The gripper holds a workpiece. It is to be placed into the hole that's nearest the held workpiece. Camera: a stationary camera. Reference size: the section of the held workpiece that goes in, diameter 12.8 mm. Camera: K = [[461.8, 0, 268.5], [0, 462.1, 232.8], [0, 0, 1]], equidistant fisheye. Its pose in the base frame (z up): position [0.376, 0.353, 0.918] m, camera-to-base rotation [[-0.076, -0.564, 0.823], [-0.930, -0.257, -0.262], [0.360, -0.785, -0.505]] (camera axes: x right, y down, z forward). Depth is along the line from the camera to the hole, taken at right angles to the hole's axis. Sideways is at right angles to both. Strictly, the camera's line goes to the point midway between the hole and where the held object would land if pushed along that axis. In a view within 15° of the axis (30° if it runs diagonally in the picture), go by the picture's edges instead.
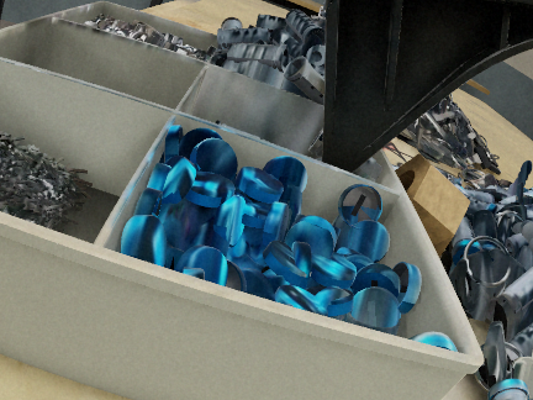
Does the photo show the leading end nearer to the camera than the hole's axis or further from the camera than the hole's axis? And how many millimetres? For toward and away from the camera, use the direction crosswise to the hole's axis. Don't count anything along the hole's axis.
1.9 mm further

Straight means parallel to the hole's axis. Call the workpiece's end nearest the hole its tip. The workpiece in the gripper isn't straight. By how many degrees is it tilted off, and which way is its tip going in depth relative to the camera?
8.5°, tip toward the camera

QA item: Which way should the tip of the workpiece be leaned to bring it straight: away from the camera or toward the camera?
The tip should be leaned 8.5° away from the camera.

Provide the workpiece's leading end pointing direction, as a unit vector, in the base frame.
[-0.28, -0.94, -0.20]

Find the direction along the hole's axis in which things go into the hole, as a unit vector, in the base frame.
[-0.15, -0.95, -0.28]

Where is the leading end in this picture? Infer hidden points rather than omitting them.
[374, 177]

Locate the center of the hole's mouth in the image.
[402, 184]

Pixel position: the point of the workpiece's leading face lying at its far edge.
[372, 175]

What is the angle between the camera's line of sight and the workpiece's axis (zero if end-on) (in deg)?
76.7

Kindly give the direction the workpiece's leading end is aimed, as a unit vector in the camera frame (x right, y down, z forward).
[0.82, 0.55, 0.11]

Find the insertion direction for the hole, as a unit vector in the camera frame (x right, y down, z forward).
[0.80, 0.54, 0.27]

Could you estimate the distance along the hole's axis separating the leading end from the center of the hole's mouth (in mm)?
11.3

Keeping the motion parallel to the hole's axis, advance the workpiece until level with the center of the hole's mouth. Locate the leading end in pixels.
[392, 192]
